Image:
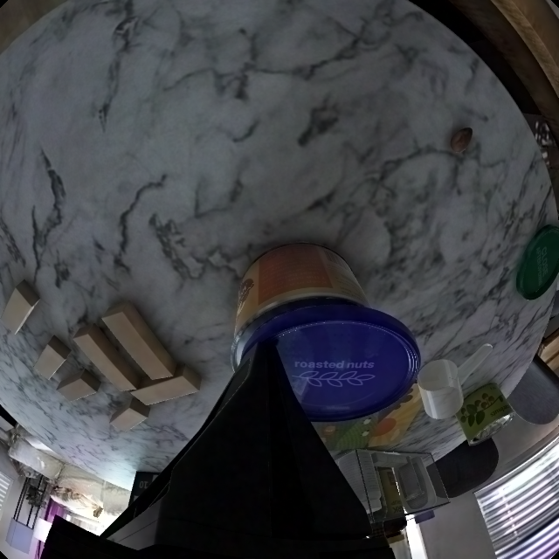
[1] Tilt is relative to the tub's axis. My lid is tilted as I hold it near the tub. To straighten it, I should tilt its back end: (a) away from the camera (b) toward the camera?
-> b
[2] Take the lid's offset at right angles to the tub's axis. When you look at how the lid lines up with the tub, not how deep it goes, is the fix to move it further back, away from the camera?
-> Yes
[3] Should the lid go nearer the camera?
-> No
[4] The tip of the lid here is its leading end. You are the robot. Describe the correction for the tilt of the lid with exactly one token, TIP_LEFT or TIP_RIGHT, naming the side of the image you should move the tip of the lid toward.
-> TIP_LEFT
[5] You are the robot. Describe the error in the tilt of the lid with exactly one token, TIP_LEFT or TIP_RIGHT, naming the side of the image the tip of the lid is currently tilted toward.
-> TIP_RIGHT
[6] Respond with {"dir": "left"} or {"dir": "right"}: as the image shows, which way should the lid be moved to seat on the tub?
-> {"dir": "left"}
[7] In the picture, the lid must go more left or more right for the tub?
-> More left
